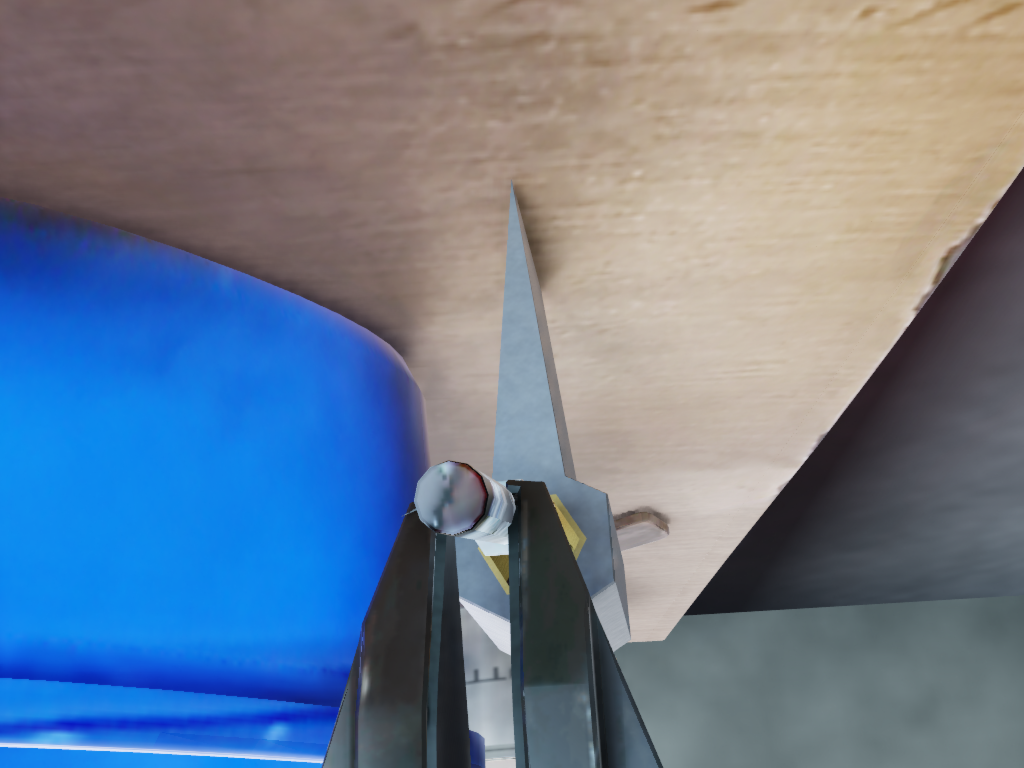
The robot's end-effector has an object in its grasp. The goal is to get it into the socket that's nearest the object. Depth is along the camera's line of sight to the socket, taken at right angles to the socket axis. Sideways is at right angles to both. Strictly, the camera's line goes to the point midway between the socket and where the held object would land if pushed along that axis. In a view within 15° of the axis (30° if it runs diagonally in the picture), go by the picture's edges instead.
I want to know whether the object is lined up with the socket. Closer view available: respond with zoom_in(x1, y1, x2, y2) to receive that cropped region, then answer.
zoom_in(330, 290, 710, 670)
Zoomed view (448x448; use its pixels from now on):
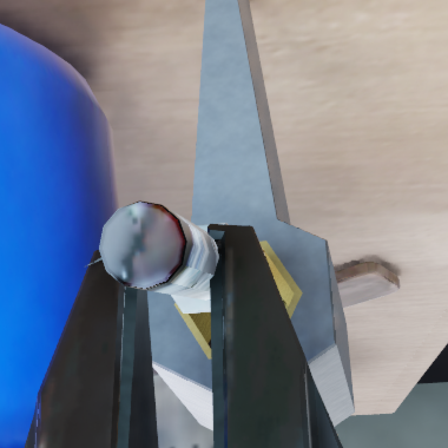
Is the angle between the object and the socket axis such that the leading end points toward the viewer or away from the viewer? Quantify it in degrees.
15° away
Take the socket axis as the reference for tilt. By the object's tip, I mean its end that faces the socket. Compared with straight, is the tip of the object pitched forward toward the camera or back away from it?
The tip is pitched back away from the camera.
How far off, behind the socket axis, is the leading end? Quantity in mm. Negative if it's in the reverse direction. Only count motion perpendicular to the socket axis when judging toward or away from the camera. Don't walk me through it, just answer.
-2
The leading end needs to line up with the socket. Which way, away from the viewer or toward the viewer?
Away
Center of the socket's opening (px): (237, 298)
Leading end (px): (208, 269)
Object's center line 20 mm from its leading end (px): (185, 260)
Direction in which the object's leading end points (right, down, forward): [0.11, 0.17, 0.98]
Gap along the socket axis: 22 mm
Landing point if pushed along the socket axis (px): (233, 318)
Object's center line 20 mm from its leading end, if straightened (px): (177, 210)
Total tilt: 16°
